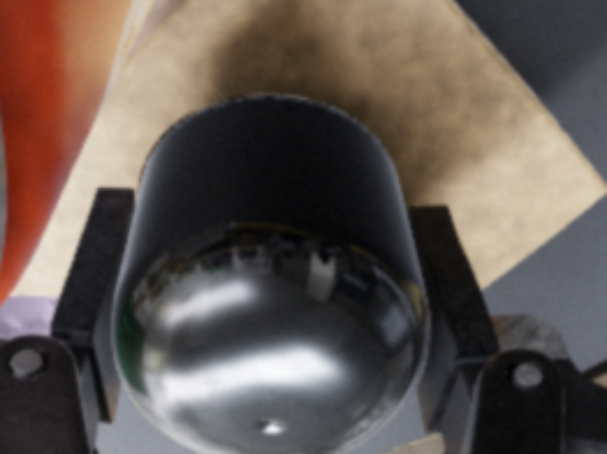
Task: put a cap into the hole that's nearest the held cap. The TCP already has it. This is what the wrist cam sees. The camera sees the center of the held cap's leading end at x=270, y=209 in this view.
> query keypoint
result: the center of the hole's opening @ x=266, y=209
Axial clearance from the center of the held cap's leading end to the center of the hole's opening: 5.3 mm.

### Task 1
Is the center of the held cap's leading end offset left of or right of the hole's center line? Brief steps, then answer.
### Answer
Leading end at x=270, y=209, hole at x=266, y=209
Gap along the axis ≈ 5.3 mm
Pushed straight in, it lands at x=269, y=194
Its miss has a component of 3.8 px right
Scale that way ≈ 4.75 px/mm
Offset = 3.8 / 4.75 = 0.8 mm
=> right

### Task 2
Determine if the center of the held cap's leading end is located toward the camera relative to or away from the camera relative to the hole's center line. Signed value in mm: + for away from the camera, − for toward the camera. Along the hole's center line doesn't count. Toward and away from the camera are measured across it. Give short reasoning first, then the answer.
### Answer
Leading end at x=270, y=209, hole at x=266, y=209
Gap along the axis ≈ 5.3 mm
Pushed straight in, it lands at x=269, y=194
Its miss has a component of 14.7 px toward the camera
Scale that way ≈ 3.81 px/mm
Offset = 14.7 / 3.81 = 3.9 mm
=> -3.9

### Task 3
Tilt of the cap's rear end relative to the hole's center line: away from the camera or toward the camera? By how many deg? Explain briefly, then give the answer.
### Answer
If it were straight, the cap would be seen about 36° from end-on
It's seen about 38° from end-on
Its rear end leans 38 - 36 = 2° away from the camera, so its leading end points toward the camera
=> away, 2 degrees
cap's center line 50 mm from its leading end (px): x=270, y=413
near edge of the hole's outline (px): x=264, y=93
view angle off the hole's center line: 36 degrees
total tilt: 2 degrees
